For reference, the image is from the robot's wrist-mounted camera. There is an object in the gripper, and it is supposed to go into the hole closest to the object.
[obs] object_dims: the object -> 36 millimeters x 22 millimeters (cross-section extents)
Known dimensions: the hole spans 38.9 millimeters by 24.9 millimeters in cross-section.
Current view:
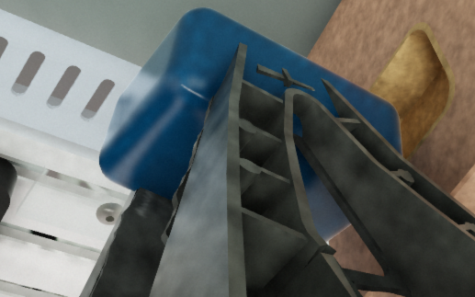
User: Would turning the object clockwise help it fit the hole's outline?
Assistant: No.
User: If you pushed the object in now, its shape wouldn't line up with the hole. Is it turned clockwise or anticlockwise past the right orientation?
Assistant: It's turned clockwise past it.
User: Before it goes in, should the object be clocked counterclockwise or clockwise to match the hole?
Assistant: counterclockwise
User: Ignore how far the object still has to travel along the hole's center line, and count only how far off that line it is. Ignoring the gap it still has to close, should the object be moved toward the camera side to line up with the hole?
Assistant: No
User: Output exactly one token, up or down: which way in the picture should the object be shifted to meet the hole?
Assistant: up
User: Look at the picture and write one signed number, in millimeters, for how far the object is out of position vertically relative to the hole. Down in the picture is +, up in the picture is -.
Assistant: +15.1 mm
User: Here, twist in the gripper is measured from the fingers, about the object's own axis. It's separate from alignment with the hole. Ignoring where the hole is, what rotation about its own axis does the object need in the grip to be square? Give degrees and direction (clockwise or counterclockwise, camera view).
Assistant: 11° counterclockwise
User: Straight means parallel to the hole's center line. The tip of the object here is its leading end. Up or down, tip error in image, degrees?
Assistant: Down 9°
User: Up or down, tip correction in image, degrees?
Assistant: Up 9°
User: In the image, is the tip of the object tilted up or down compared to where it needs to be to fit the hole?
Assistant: down
